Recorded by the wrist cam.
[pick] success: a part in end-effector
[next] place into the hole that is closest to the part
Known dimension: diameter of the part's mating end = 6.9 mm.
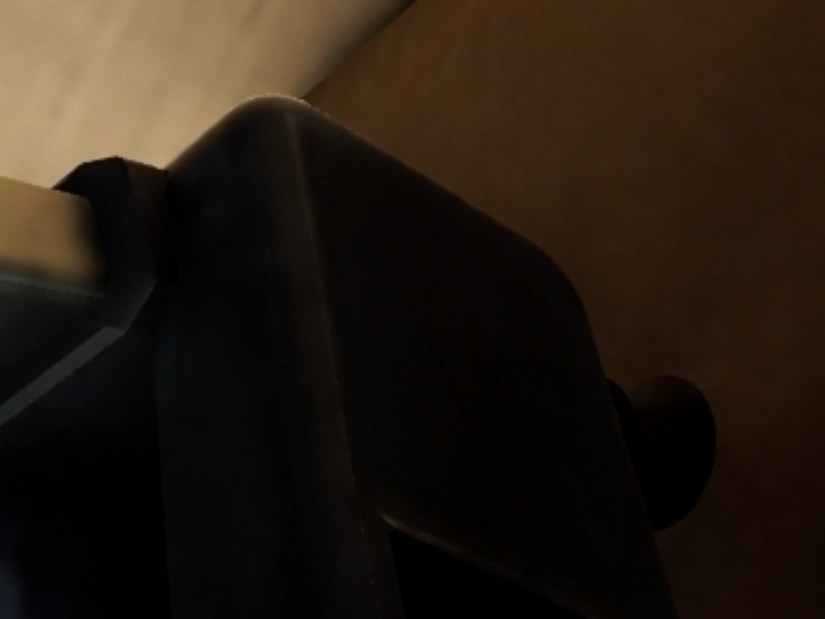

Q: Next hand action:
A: Tilt the part's tail end 4.7° toward the top of the picture and 18.0° further from the camera, pivoting on its leading end. Move the part 2.6 mm nearer to the camera. Then slide it straight in.
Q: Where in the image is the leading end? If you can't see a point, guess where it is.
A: [591, 428]
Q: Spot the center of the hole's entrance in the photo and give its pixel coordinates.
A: [654, 452]
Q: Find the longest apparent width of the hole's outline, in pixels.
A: 160 px
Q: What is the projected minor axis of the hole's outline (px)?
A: 114 px
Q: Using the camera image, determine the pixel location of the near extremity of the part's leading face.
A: [638, 443]
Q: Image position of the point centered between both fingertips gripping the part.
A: [213, 299]
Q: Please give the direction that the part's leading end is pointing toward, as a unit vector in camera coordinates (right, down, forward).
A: [0.68, 0.25, 0.69]
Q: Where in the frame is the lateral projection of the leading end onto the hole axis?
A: [620, 440]
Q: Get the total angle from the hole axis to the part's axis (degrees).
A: 18.6°
